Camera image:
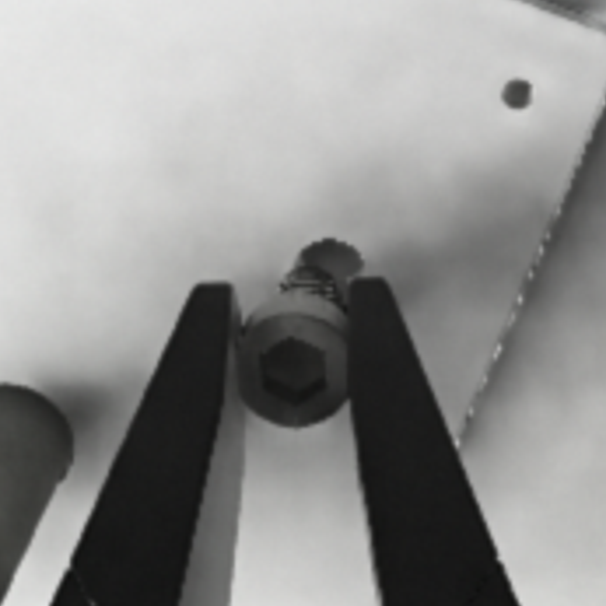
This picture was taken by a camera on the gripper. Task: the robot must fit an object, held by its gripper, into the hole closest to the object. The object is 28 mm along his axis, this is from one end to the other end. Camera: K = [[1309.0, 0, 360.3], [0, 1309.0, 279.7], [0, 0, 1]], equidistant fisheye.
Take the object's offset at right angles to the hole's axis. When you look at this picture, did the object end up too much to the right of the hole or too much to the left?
left
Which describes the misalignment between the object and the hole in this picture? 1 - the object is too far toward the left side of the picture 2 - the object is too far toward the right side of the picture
1
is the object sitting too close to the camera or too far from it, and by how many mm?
too far from the camera, 3.2 mm
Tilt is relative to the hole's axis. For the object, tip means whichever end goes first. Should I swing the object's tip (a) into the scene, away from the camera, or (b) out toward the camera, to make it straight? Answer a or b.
b
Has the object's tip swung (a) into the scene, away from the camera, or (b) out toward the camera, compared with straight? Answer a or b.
a
